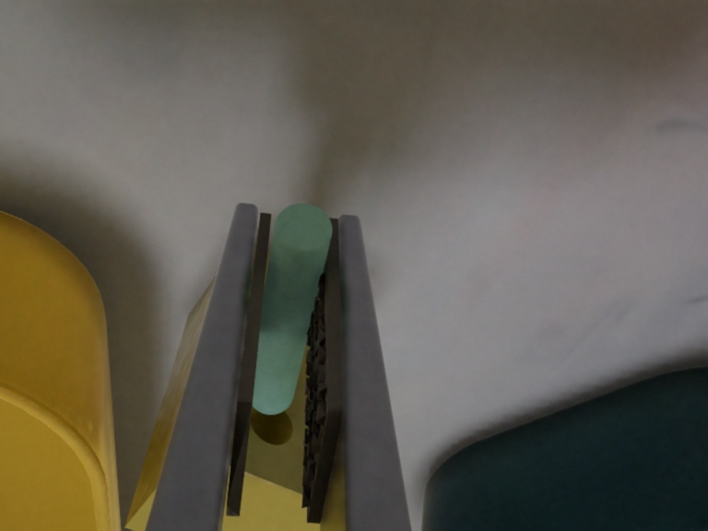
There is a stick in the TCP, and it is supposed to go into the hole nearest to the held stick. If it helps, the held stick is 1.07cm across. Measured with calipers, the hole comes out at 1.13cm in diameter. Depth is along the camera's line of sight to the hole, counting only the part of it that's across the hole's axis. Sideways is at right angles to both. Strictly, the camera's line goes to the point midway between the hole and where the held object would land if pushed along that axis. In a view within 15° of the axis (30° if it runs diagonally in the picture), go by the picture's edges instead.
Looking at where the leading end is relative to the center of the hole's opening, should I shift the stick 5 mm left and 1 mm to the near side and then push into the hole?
No. That move goes the wrong way. Swing the stick's tail end 10.1° right and 25.6° to the far side, pivoting on its leading end. Move the stick 5 mm right and 1 mm to the near side. Then push it straight in.

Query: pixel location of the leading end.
(270, 393)

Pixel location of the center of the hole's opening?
(271, 423)

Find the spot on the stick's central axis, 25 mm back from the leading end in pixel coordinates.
(279, 349)

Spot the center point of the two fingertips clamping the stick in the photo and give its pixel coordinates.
(291, 267)

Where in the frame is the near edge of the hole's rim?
(259, 437)

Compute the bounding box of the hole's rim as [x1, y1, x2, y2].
[249, 402, 292, 445]

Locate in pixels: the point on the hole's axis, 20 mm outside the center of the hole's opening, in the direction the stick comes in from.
(313, 377)

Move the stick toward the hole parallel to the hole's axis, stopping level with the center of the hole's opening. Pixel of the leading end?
(259, 406)
